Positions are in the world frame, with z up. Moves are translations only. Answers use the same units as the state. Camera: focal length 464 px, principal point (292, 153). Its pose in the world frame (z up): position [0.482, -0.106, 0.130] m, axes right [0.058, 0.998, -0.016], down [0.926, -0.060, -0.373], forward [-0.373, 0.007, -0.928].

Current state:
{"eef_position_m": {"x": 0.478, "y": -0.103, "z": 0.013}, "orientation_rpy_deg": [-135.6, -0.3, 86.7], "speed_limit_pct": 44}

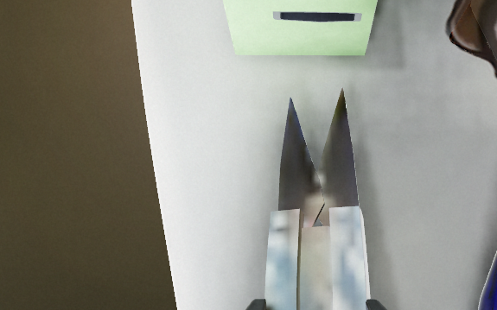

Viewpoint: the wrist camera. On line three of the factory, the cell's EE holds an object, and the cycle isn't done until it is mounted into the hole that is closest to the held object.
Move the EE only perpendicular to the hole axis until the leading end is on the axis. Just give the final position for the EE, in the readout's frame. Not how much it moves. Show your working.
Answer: Now at {"x": 0.478, "y": -0.103, "z": 0.013}
Move by {"x": 0.000, "y": 0.000, "z": 0.005}
x: 0.478 + 0.000 = 0.478
y: -0.103 + 0.000 = -0.103
z: 0.013 + 0.005 = 0.018
So: {"x": 0.478, "y": -0.103, "z": 0.018}
